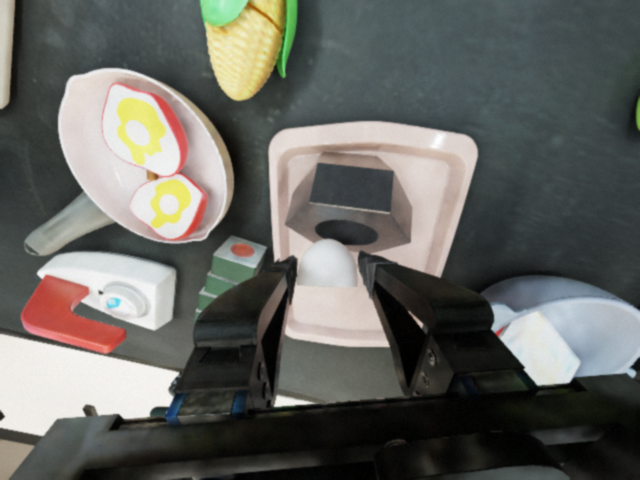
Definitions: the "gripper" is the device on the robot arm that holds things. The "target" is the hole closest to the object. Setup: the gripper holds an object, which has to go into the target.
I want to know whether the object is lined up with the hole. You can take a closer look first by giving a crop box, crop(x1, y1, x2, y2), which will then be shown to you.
crop(270, 190, 420, 340)
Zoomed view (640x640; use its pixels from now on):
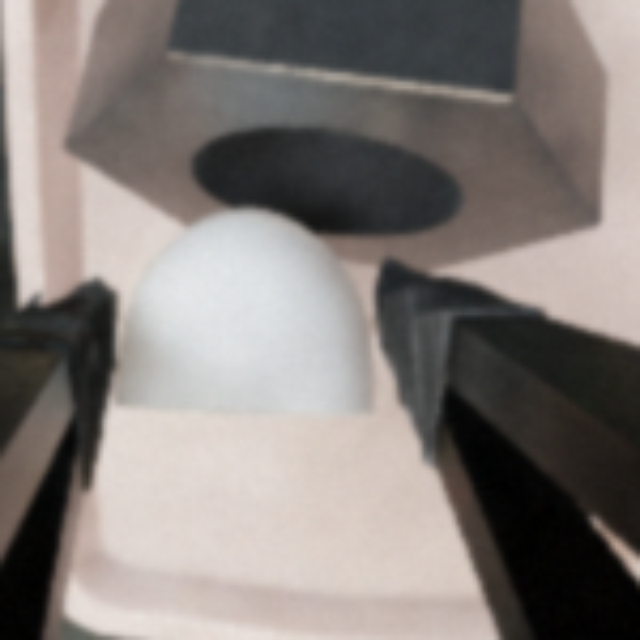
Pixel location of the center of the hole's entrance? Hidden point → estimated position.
(322, 188)
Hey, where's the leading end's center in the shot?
(248, 209)
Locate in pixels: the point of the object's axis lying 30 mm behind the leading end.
(242, 409)
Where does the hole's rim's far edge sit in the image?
(311, 232)
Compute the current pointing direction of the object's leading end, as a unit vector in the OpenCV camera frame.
[0.03, -0.98, 0.18]
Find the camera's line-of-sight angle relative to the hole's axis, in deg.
68°
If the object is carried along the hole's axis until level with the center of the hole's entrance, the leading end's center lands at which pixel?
(252, 185)
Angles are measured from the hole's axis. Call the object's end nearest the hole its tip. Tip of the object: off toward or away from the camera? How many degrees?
Toward, 9°
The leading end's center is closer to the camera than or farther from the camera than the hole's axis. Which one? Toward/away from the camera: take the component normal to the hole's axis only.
farther
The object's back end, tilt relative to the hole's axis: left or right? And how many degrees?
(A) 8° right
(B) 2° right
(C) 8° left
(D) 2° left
A
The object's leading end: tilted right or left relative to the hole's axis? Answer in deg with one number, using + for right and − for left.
-8
